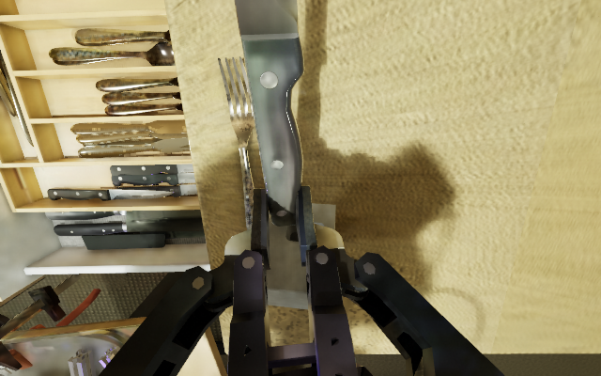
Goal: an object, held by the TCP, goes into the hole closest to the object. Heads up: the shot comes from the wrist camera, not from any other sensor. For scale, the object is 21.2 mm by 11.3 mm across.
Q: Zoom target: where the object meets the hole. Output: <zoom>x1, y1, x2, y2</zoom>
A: <zoom>160, 90, 330, 260</zoom>
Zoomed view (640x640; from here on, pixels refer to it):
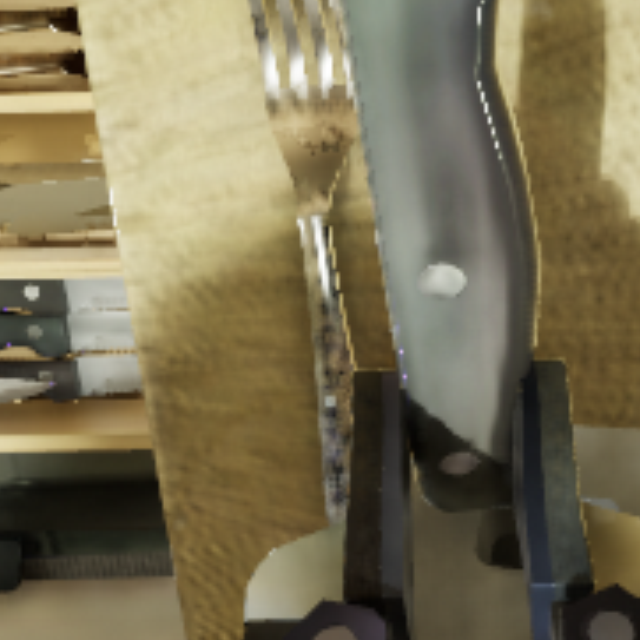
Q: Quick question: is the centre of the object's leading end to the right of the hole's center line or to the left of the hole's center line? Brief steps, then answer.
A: Leading end at [483, 488], hole at [548, 531]
Gap along the axis ≈ 12.5 mm
Pushed straight in, it lands at [490, 524]
Its miss has a component of 55.4 px to the left
Scale that way ≈ 5.52 px/mm
Offset = 55.4 / 5.52 = 10.0 mm
Final answer: Left
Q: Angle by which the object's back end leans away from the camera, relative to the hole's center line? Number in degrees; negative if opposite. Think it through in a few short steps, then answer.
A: If it were straight, the object would be seen about 32° from end-on
It's seen about 33° from end-on
Its back end leans 33 - 32 = 1° further from the camera, so its leading end points nearer to the camera
Final answer: 1
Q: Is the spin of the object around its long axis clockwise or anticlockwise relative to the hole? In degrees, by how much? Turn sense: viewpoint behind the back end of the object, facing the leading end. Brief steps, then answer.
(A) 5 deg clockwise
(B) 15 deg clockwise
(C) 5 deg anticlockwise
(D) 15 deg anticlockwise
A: Across its leading end, its midline runs from [441, 492] to [524, 483]
Matched to the hole, that would run from [442, 483] to [524, 492]
So it's rolled about 15° anticlockwise
Final answer: D
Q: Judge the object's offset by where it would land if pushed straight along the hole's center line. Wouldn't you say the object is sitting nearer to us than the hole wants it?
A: No
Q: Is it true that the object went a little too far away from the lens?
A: Yes
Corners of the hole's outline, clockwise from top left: [485, 489], [622, 499], [616, 577], [472, 565]
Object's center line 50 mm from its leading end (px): [467, 279]
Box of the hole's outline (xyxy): [472, 489, 622, 577]
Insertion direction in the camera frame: [0.08, 0.63, 0.78]
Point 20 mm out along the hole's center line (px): [541, 472]
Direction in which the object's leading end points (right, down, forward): [0.00, 0.64, 0.77]
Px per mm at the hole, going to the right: 5.5
